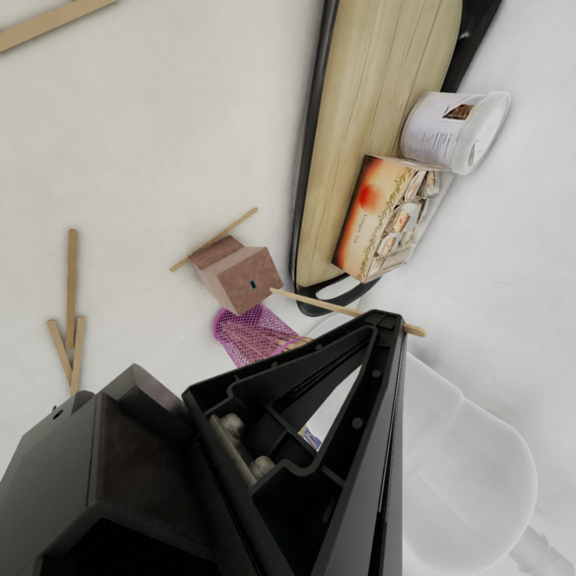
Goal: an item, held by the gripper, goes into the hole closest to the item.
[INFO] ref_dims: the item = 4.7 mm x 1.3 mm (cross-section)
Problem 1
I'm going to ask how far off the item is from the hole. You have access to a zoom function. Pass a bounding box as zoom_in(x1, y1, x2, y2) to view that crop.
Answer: zoom_in(230, 240, 330, 340)
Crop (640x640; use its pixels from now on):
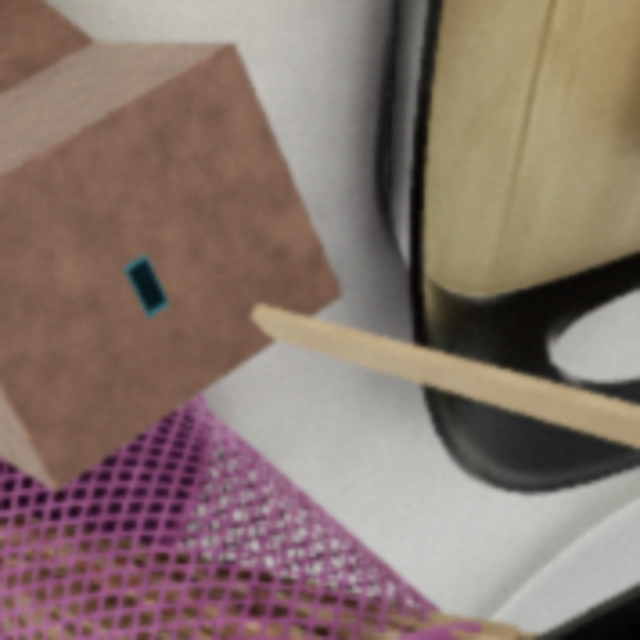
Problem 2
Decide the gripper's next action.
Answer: Turn the item 16 deg clockwise, as seen from its tail end. Then slide it straight in.
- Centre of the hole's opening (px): x=147, y=286
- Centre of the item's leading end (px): x=260, y=319
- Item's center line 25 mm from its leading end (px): x=388, y=356
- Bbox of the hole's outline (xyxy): [127, 259, 166, 313]
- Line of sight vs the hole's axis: 27 deg
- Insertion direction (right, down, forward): [-0.56, -0.14, 0.82]
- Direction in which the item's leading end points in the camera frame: [-0.57, -0.14, 0.81]
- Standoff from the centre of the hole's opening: 29.9 mm
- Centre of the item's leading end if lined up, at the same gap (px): x=263, y=320
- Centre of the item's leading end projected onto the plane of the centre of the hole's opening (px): x=144, y=285
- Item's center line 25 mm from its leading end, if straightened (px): x=385, y=357
